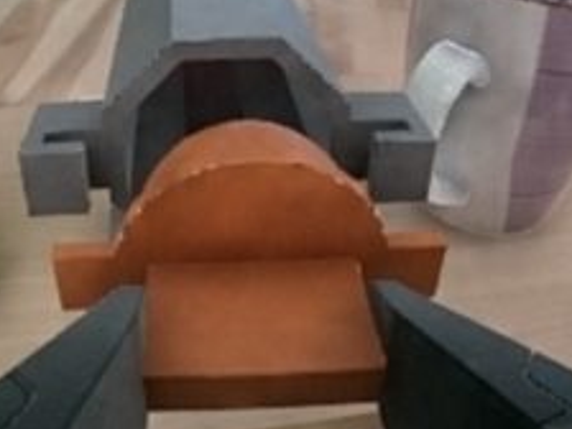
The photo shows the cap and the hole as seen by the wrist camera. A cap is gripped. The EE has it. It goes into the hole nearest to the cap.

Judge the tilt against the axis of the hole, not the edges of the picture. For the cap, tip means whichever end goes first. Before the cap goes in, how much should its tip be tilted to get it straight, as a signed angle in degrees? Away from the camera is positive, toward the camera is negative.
+3°
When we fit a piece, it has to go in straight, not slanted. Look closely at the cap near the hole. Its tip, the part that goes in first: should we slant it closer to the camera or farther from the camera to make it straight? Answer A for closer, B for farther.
B
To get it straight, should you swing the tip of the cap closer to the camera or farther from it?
farther
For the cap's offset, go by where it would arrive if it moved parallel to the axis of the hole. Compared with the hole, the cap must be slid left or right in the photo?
Left
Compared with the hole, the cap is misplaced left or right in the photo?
Right
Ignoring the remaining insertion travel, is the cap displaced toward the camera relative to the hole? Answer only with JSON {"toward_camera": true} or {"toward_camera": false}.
{"toward_camera": false}
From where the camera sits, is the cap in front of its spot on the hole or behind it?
behind
